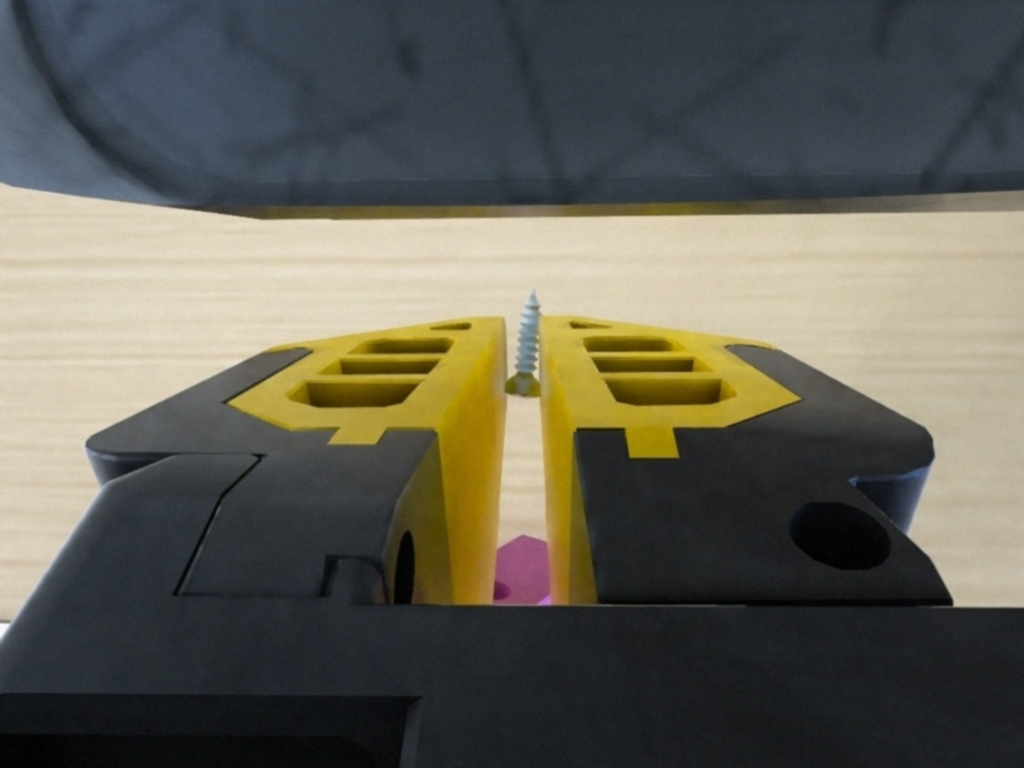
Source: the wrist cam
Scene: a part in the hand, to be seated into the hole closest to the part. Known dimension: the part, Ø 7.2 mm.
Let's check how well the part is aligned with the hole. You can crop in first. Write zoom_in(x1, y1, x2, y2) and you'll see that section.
zoom_in(230, 120, 800, 690)
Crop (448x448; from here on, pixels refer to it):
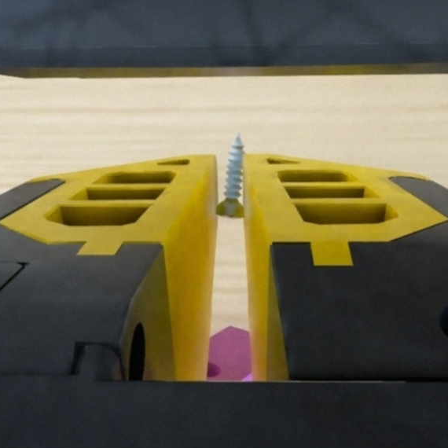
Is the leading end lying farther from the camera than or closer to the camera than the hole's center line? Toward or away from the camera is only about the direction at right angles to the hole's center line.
Closer
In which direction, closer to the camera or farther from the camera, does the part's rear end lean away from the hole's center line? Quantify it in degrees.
0°
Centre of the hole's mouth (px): (202, 369)
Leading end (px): (229, 216)
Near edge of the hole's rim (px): (201, 377)
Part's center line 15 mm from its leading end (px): (238, 139)
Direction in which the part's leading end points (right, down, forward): [-0.11, 0.98, 0.17]
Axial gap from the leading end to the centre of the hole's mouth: 34 mm
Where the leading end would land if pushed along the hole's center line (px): (209, 380)
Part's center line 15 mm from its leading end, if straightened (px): (239, 139)
